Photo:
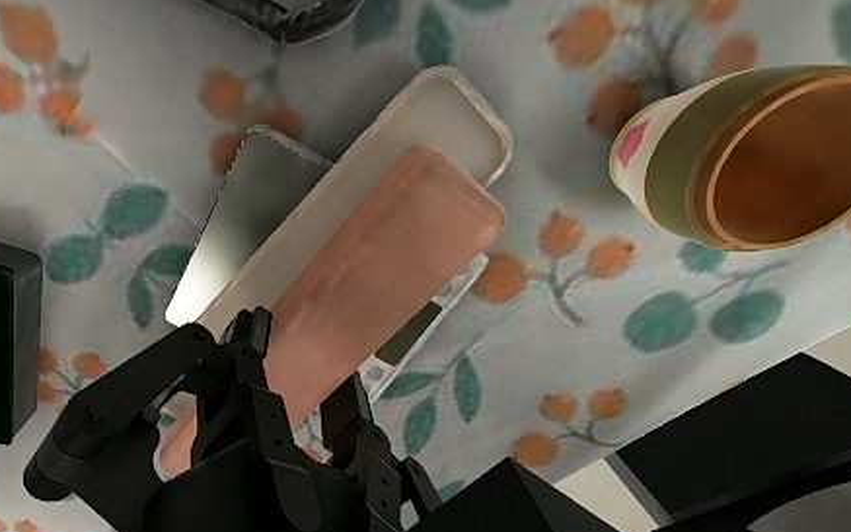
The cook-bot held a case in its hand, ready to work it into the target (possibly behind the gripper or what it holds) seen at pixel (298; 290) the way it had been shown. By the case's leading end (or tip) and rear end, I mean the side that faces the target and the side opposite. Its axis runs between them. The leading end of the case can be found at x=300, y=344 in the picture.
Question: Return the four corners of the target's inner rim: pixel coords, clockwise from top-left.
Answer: x=440, y=61, x=518, y=151, x=207, y=435, x=139, y=391

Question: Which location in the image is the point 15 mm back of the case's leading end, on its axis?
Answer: x=299, y=363

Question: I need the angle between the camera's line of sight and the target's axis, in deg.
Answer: 25

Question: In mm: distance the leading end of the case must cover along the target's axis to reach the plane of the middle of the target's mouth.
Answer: 4.4 mm

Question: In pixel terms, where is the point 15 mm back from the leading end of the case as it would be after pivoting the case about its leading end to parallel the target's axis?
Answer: x=299, y=362

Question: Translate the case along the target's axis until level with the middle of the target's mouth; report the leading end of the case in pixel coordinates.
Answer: x=300, y=339

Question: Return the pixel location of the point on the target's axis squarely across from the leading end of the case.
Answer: x=297, y=294

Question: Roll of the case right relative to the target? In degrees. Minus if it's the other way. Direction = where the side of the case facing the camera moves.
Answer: -5

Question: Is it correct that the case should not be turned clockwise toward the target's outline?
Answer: No

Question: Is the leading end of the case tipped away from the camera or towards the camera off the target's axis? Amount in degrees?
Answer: 2 deg towards

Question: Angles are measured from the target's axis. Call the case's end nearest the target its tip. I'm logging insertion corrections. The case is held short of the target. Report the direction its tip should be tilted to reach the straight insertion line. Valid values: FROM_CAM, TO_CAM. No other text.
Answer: FROM_CAM

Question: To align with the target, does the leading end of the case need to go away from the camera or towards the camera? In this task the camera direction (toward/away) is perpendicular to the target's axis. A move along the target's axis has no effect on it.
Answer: towards

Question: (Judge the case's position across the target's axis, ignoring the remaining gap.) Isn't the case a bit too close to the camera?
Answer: No
